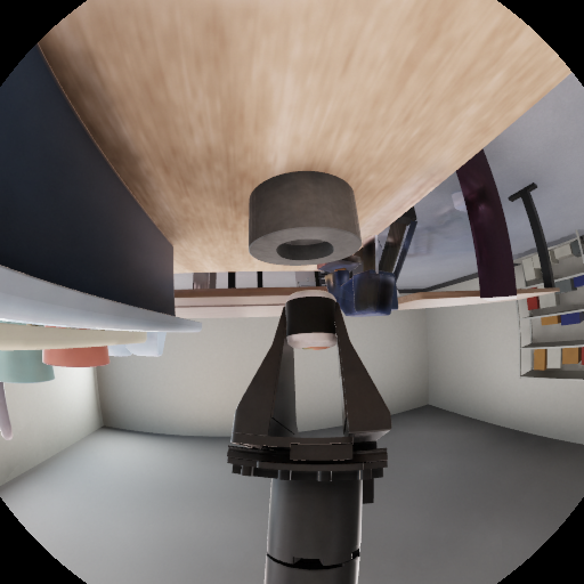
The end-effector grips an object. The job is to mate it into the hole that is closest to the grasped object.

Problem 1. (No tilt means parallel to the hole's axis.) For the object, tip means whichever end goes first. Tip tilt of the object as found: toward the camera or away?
As found, the tip is tilted 10.3° away from the camera.
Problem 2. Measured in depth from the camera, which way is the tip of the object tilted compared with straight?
Away from the camera
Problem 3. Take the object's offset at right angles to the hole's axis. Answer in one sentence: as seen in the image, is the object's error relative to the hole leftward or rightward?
Its error is rightward.
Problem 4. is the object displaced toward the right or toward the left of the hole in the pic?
toward the right
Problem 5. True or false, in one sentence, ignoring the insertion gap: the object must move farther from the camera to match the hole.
False, it must not move farther from the camera.
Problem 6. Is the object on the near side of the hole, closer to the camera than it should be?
No
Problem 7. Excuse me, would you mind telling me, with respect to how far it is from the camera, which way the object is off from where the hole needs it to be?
Too far from the camera
